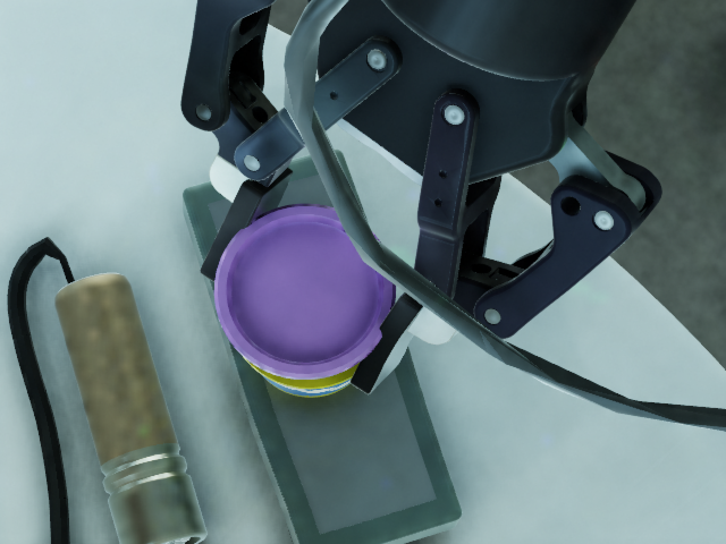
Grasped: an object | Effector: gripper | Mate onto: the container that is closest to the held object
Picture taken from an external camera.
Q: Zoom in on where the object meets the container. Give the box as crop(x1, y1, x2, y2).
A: crop(120, 180, 400, 460)
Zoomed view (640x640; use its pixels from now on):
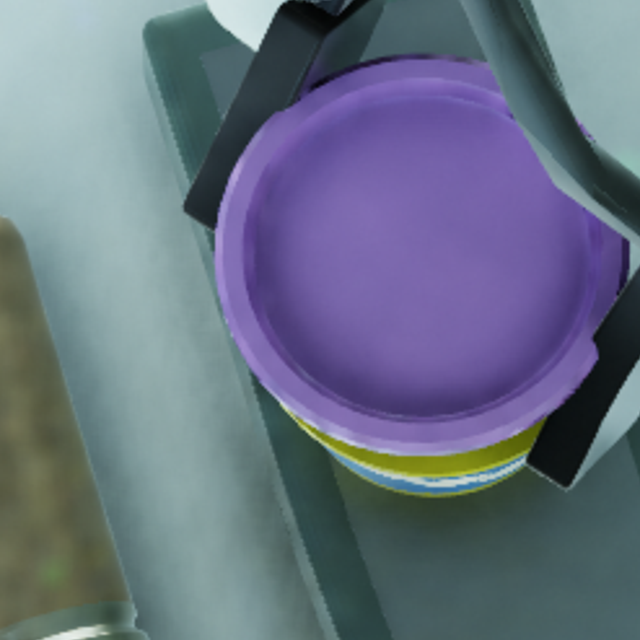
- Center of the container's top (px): [432, 294]
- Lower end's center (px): [422, 257]
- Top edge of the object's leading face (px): [423, 56]
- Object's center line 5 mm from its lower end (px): [422, 250]
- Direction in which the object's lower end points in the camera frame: [-0.02, 0.20, 0.98]
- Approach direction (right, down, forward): [-0.02, 0.24, 0.97]
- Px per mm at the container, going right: 7.8
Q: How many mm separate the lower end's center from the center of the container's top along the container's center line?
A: Hard to tell when looking along the axis: probably 0 to 69 mm. A look from the side would help.
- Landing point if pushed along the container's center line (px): [423, 295]
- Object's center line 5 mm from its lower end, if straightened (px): [422, 248]
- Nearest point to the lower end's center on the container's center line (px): [432, 257]
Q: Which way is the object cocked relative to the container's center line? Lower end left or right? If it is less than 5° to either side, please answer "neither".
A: neither
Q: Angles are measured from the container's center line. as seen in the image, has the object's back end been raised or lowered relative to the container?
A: it's been lowered.
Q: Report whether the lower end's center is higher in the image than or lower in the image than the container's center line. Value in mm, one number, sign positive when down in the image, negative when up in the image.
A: +0.1
